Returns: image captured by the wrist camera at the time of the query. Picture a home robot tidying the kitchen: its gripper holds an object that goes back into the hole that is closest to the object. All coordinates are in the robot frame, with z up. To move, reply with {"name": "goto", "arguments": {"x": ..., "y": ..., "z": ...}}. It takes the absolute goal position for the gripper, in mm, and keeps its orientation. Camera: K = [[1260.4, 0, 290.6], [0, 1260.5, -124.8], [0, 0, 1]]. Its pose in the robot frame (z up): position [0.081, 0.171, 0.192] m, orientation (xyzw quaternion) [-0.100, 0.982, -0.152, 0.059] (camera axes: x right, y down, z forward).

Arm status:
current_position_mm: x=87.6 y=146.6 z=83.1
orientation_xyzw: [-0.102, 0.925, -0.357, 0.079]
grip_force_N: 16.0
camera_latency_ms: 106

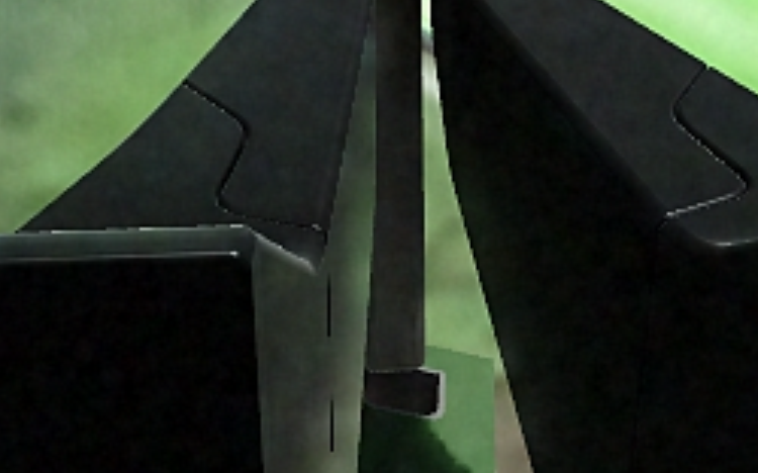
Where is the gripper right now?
x=87.6 y=146.6 z=83.1
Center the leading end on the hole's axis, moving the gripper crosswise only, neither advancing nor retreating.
{"name": "goto", "arguments": {"x": 86.1, "y": 148.3, "z": 86.1}}
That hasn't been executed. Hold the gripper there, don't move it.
{"name": "goto", "arguments": {"x": 87.6, "y": 146.6, "z": 83.1}}
